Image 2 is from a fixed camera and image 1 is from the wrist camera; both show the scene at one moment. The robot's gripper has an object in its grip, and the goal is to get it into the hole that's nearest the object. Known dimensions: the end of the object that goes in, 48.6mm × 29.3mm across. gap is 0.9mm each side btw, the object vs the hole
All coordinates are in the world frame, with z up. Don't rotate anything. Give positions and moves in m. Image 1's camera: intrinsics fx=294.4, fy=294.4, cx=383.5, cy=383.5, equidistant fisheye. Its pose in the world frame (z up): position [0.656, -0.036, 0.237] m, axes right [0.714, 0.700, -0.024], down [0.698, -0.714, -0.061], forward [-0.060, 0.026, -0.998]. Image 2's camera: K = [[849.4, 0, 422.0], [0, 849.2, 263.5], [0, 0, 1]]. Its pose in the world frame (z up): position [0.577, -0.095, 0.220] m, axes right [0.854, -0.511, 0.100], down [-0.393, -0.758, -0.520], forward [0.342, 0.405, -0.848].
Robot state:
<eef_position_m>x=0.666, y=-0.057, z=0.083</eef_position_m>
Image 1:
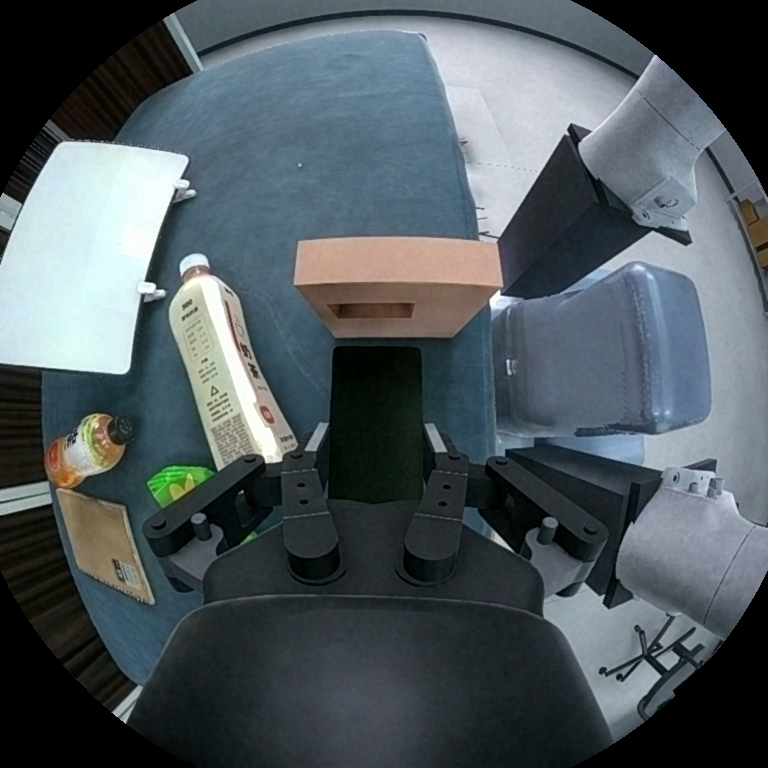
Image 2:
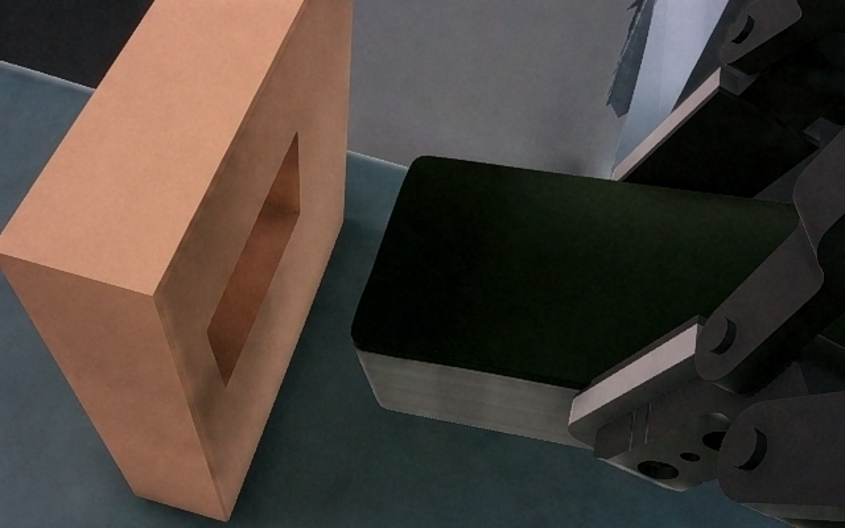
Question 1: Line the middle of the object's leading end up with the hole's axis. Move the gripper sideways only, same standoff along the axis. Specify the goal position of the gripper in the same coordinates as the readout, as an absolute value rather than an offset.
x=0.664, y=-0.059, z=0.081
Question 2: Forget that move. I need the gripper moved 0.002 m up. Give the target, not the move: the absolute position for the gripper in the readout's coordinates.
x=0.666, y=-0.057, z=0.085
